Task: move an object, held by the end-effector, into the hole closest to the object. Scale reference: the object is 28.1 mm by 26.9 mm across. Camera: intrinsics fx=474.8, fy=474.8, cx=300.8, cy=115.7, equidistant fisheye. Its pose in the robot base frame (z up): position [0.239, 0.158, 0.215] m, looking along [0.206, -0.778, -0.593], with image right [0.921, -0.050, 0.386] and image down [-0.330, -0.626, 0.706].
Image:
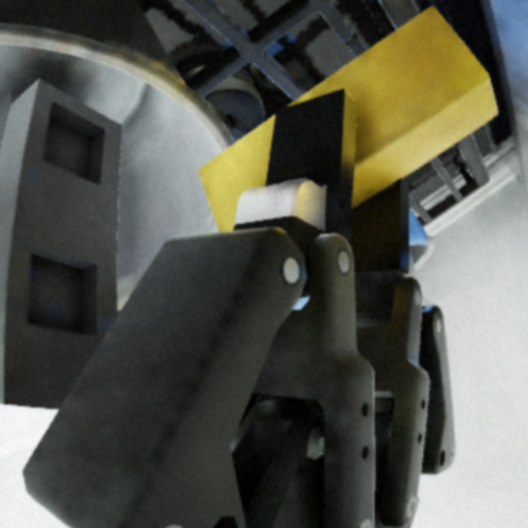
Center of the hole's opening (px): (63,291)
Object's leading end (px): (236,215)
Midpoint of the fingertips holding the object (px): (346,133)
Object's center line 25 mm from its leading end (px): (301,173)
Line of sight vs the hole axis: 34.0 deg
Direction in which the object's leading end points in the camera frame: [-0.80, 0.55, 0.22]
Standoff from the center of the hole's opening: 8.23 cm
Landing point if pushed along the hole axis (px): (84,274)
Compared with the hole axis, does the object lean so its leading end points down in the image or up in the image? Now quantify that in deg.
Down, 9.3 deg
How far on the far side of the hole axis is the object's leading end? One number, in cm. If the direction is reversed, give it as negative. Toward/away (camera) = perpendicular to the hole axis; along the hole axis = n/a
1.32
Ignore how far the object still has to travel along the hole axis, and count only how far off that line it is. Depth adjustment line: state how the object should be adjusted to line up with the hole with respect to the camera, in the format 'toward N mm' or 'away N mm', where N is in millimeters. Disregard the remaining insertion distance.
toward 13.2 mm
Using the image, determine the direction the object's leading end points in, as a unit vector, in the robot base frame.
[-0.88, -0.48, -0.05]
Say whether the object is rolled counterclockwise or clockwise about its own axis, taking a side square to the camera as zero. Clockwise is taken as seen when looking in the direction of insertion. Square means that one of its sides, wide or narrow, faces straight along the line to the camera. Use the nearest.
Clockwise
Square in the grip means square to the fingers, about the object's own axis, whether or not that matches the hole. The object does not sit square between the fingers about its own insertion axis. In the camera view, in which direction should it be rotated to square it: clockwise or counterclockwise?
Clockwise
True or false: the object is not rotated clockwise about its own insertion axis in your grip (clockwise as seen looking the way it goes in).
True
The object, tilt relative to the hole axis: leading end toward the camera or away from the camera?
Toward
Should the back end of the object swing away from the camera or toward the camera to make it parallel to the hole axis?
Toward
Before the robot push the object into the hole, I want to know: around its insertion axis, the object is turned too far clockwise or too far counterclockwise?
Too far counterclockwise
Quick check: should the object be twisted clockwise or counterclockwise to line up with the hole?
clockwise
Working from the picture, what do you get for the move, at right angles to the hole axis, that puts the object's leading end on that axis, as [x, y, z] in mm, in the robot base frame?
[-7.3, 7.8, 8.8]
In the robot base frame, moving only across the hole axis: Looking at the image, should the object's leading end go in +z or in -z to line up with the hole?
+z
